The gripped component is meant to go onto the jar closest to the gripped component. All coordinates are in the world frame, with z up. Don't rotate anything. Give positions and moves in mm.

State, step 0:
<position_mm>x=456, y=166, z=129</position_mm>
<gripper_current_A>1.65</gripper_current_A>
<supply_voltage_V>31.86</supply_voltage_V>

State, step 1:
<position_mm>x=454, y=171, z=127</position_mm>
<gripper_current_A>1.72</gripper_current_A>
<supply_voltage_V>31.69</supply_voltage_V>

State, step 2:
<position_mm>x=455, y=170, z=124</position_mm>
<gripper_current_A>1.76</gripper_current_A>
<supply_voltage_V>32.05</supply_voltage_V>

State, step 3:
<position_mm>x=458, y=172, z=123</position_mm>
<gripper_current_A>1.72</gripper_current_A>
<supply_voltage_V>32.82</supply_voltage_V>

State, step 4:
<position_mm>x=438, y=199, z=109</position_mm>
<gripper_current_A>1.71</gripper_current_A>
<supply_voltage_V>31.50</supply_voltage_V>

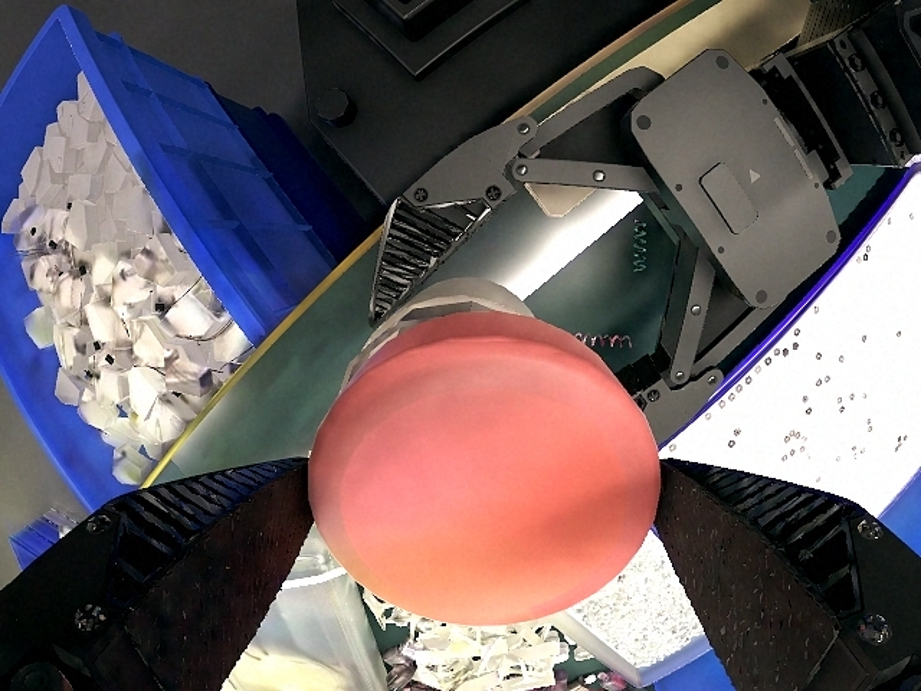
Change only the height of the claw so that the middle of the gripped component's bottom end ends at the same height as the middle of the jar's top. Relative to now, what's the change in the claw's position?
x=0, y=0, z=-11

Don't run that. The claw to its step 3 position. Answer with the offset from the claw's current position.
x=20, y=-27, z=14
